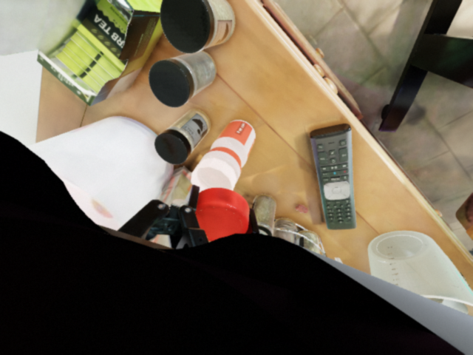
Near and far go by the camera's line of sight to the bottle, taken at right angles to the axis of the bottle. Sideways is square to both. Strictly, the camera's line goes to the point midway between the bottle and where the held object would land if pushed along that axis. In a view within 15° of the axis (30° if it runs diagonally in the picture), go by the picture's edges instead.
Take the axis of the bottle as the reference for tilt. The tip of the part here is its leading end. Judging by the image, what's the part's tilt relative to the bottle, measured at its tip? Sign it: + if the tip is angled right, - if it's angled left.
-8°
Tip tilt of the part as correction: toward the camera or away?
As correction, the tip should be tilted 4° toward the camera.
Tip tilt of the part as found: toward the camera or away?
As found, the tip is tilted 4° away from the camera.
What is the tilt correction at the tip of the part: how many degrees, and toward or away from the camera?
4° toward the camera
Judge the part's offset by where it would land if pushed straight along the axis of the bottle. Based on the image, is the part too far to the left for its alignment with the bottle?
No
